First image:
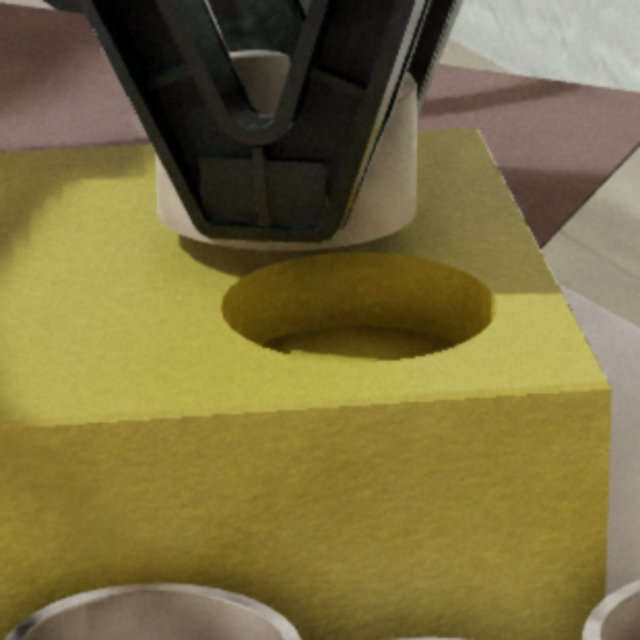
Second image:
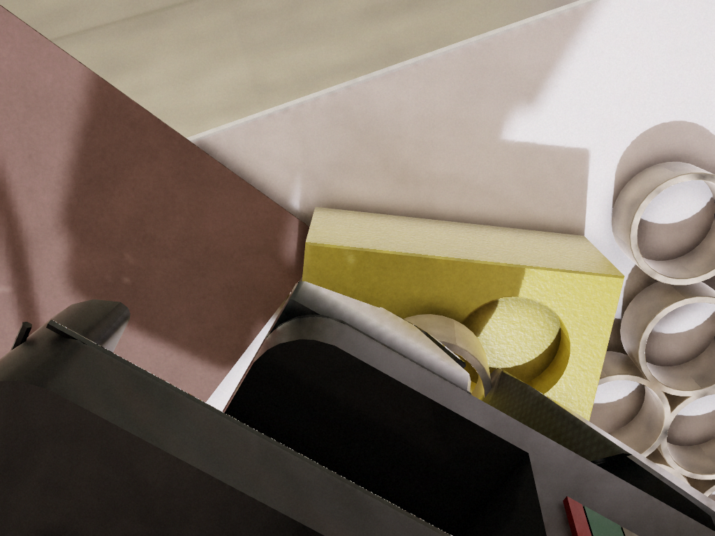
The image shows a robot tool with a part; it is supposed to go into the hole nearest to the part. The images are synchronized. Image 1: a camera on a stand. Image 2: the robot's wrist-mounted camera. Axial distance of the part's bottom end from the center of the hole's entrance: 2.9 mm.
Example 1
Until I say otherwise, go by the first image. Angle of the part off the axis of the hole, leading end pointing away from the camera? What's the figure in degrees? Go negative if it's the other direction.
-4

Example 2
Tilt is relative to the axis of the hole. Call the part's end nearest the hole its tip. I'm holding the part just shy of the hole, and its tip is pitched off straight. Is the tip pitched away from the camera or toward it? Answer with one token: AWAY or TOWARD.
TOWARD

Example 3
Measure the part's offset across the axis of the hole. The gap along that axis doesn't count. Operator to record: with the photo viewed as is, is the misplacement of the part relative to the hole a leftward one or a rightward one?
Leftward

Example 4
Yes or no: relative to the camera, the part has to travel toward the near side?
Yes

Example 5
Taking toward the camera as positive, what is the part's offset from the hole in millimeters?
-16.9 mm

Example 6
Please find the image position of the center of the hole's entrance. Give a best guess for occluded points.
(359, 305)

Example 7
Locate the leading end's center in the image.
(286, 210)

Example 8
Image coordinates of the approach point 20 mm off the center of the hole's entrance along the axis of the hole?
(358, 106)

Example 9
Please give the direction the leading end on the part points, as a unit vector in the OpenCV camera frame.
[-0.01, 0.94, 0.35]

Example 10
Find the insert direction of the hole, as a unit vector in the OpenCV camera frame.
[-0.01, 0.91, 0.42]

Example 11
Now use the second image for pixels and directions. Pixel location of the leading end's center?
(427, 369)

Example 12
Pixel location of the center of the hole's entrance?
(509, 352)

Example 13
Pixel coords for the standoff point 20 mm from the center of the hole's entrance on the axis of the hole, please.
(529, 398)

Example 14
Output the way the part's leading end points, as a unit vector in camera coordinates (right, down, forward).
[0.08, -0.31, 0.95]

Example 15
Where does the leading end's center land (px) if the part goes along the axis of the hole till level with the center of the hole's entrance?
(426, 363)

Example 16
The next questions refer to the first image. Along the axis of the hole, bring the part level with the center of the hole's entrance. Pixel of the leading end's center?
(287, 238)

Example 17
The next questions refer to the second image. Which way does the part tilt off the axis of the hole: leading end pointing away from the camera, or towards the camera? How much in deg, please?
2 degrees away
